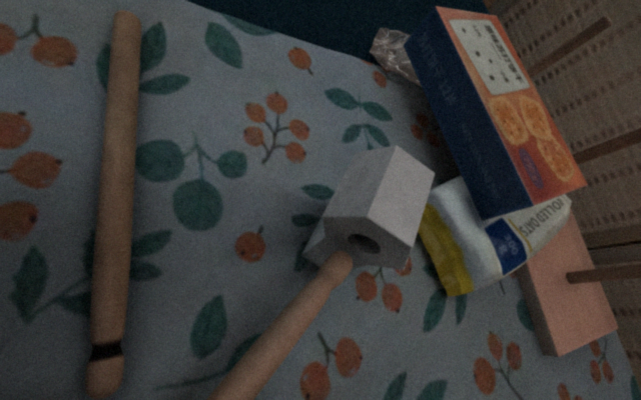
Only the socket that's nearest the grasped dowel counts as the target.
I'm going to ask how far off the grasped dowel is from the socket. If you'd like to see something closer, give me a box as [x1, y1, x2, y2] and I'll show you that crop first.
[260, 210, 390, 340]
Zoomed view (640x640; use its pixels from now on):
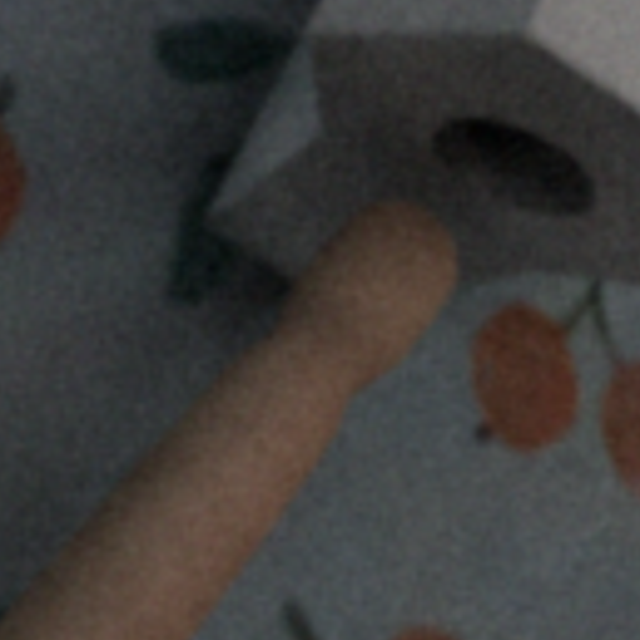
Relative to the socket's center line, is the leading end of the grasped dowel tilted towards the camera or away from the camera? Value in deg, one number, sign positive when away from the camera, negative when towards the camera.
-2.1
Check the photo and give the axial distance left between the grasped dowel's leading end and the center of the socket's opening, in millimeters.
4 mm
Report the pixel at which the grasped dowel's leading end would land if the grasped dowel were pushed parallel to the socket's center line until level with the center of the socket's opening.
(443, 188)
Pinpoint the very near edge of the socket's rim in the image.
(529, 131)
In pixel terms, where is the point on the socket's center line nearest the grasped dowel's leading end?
(500, 197)
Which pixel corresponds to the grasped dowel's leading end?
(431, 216)
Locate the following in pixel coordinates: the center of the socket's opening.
(512, 167)
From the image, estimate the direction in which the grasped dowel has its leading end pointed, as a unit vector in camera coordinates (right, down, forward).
[0.63, -0.65, 0.42]
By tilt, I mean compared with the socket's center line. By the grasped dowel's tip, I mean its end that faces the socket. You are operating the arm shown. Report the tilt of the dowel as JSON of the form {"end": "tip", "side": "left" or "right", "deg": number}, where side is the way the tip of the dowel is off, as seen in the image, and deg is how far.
{"end": "tip", "side": "right", "deg": 14.4}
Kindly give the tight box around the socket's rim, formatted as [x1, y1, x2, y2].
[432, 117, 595, 215]
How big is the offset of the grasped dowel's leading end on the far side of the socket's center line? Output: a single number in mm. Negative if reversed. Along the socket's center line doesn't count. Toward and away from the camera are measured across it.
12
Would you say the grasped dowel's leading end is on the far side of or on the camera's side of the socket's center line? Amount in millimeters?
Far side, 12 mm
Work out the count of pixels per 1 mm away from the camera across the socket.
4.0
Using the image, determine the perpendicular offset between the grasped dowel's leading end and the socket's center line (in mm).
14 mm
